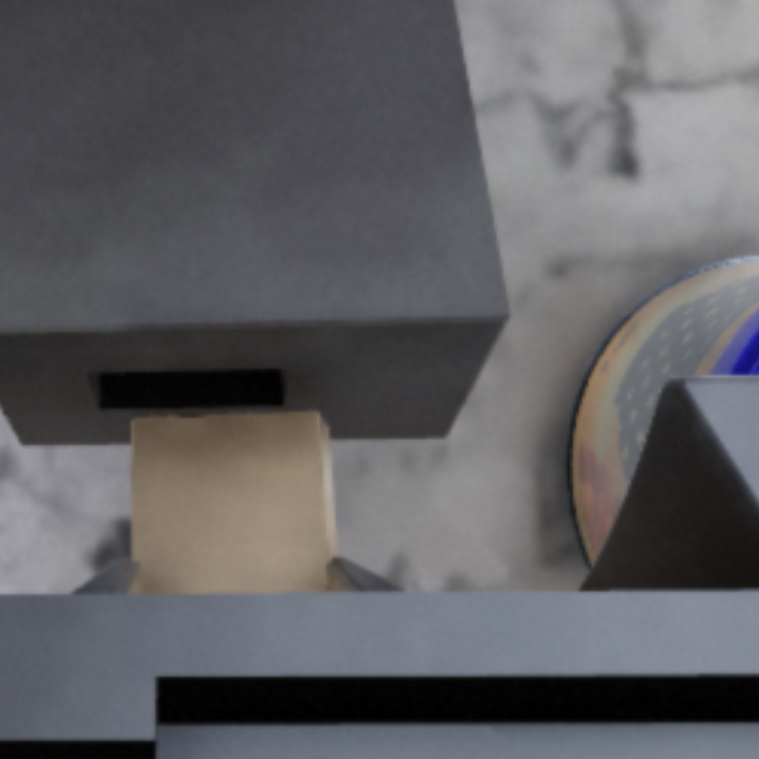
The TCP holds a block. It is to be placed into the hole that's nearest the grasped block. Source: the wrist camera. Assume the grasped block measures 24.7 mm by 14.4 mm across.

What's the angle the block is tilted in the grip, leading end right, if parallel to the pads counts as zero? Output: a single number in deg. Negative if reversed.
0
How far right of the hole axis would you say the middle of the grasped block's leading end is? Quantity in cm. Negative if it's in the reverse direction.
0.58
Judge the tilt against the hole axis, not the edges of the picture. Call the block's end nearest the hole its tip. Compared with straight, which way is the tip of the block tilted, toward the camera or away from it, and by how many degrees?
Toward the camera, 8°
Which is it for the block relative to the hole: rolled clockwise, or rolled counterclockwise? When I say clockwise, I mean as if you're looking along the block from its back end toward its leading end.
counterclockwise
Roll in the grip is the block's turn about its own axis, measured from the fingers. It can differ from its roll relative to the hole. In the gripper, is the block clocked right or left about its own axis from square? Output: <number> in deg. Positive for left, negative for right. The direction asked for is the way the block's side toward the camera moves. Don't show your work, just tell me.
10
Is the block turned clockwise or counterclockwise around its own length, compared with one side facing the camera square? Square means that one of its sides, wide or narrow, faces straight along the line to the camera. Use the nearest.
counterclockwise
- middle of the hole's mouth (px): [188, 390]
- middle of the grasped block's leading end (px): [232, 421]
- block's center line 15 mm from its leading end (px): [236, 542]
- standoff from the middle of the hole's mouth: 0.42 cm
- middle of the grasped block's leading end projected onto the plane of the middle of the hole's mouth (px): [231, 390]
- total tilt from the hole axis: 8°
